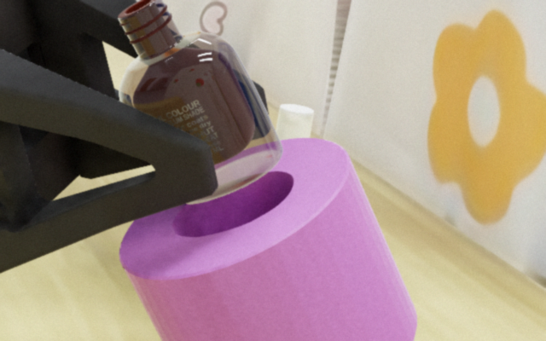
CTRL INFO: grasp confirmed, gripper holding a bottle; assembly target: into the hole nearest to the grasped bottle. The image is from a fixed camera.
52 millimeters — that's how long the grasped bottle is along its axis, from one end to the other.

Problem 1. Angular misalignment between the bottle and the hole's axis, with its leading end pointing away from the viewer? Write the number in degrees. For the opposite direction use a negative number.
-4

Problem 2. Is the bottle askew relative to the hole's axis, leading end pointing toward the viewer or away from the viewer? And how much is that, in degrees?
4° toward

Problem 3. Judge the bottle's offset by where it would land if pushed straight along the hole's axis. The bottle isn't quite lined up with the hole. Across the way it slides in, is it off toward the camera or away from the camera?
toward

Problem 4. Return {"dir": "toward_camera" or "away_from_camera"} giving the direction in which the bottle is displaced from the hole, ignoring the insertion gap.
{"dir": "toward_camera"}

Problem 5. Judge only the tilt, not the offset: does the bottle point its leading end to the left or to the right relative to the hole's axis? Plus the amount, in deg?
3° right

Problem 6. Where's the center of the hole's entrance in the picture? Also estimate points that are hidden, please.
(232, 203)

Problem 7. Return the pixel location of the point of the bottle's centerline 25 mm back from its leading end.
(188, 97)

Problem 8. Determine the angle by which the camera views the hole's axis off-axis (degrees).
67

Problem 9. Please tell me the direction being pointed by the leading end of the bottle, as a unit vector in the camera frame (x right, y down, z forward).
[0.45, 0.83, 0.32]

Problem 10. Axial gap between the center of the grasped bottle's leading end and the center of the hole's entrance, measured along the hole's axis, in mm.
8.3 mm

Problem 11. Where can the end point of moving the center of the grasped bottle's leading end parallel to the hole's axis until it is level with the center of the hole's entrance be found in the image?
(244, 202)
